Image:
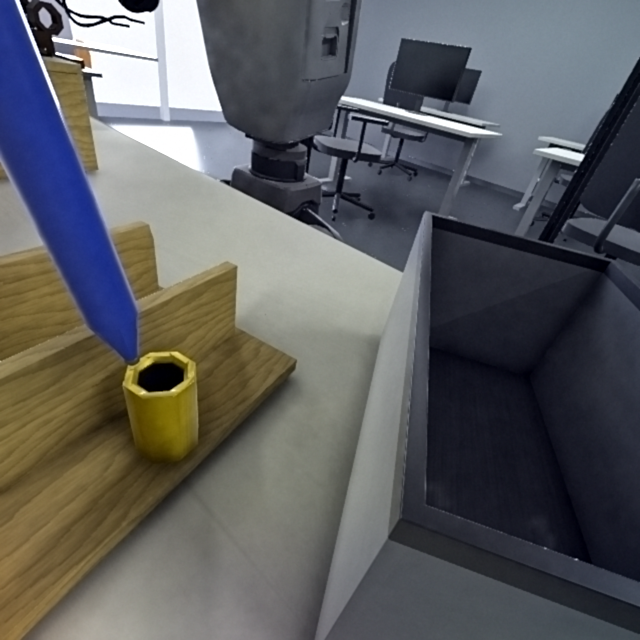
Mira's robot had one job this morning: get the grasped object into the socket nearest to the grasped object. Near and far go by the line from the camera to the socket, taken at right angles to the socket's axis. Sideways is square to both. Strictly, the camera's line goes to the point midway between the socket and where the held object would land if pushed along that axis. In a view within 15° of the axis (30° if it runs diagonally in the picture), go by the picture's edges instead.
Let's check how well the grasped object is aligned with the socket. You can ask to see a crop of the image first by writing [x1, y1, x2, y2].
[50, 270, 210, 430]
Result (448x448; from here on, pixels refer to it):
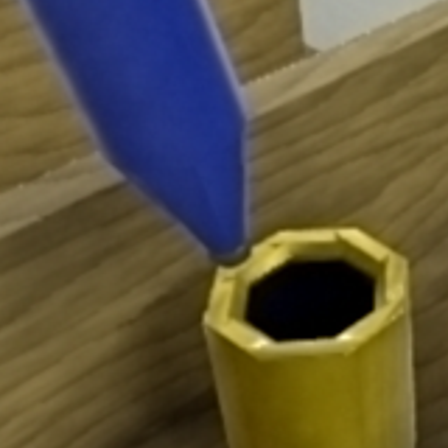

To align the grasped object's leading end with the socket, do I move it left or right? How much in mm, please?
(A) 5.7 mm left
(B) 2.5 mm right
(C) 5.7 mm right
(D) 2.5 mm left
C

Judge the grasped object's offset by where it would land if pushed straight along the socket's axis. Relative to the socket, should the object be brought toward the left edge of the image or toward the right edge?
It should be brought toward the right edge.

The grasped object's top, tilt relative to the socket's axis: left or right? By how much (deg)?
Left, 10 deg

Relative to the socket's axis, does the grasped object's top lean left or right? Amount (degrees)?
Left, 10 deg

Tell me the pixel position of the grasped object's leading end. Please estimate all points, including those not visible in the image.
[236, 262]

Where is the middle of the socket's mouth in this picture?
[310, 289]

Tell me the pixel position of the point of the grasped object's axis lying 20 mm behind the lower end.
[153, 80]

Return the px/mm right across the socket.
11.7

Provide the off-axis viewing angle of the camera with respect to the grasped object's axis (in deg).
50 deg

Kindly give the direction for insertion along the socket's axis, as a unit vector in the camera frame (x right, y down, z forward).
[-0.17, 0.80, 0.57]

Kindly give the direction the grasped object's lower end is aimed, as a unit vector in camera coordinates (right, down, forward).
[-0.01, 0.78, 0.63]

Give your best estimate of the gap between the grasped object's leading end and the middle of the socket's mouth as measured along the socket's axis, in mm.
4.1 mm

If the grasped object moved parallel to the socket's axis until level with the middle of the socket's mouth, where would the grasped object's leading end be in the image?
[242, 295]

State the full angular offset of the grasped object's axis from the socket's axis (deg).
10 deg
